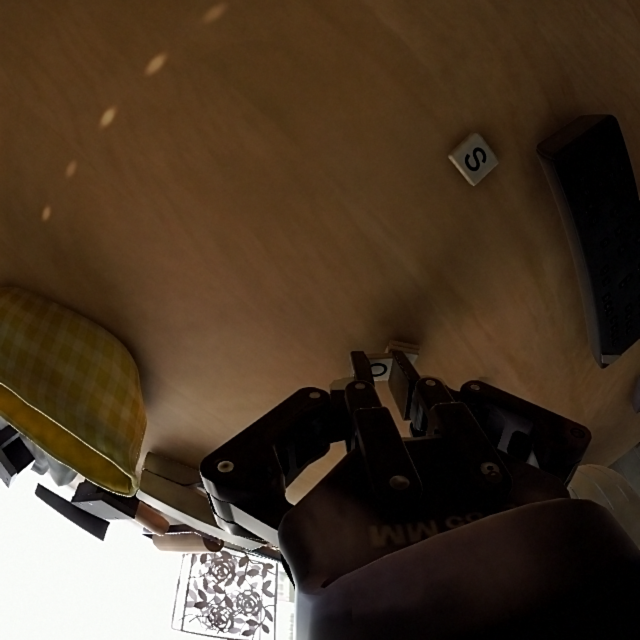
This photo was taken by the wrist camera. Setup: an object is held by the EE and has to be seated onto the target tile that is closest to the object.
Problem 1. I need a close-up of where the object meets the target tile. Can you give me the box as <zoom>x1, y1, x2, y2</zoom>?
<zoom>300, 290, 440, 430</zoom>
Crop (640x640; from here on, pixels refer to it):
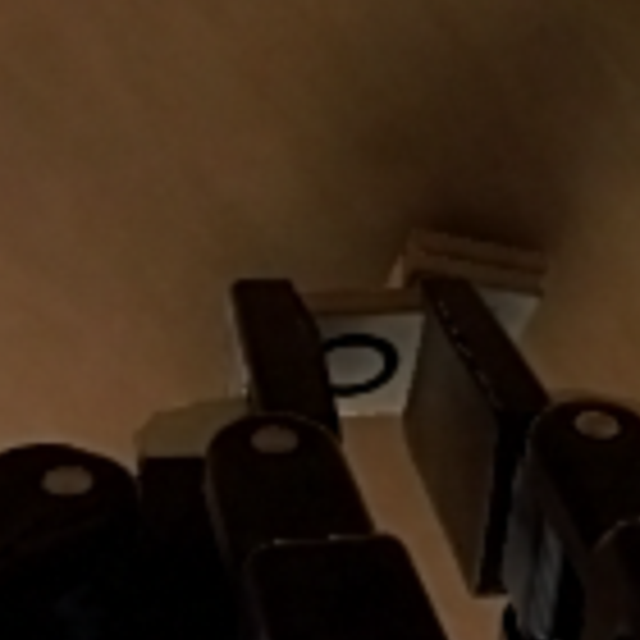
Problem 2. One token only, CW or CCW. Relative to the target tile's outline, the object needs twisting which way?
CW
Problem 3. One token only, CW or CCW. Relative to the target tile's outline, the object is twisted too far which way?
CCW
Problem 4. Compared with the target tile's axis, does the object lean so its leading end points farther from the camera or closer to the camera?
Closer
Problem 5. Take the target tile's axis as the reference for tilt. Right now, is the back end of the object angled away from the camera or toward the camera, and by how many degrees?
Away from the camera, 5 degrees
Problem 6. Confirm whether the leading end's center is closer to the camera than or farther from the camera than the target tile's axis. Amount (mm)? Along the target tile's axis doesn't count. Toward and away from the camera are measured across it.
Closer, 7.2 mm
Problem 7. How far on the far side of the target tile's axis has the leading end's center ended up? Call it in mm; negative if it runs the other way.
-7.2
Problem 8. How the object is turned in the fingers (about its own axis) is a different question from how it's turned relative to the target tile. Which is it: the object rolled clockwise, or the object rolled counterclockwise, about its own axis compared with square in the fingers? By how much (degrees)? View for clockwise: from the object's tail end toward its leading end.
Clockwise, 1 deg
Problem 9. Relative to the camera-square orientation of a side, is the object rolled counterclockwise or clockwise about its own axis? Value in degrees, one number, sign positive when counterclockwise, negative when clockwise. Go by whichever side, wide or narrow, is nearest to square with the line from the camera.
-15
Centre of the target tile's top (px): (452, 339)
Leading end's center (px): (345, 340)
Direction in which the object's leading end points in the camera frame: [-0.02, -0.63, 0.78]
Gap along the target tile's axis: 2.7 mm
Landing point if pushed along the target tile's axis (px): (341, 325)
